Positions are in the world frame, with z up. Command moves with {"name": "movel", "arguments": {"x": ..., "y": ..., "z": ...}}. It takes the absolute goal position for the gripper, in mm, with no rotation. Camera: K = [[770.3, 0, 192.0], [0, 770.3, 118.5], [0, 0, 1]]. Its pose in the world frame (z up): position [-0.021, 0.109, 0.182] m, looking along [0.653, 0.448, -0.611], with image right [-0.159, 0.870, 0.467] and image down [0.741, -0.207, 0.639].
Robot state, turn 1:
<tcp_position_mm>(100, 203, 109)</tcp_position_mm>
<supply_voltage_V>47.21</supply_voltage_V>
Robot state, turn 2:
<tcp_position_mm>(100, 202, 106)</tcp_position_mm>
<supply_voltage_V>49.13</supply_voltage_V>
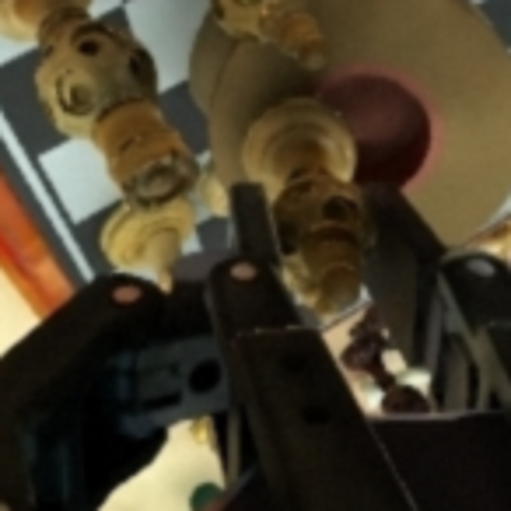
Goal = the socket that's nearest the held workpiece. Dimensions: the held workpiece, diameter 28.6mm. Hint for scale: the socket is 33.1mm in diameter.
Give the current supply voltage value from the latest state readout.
49.13 V
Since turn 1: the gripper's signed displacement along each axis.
(0, -1, -3)
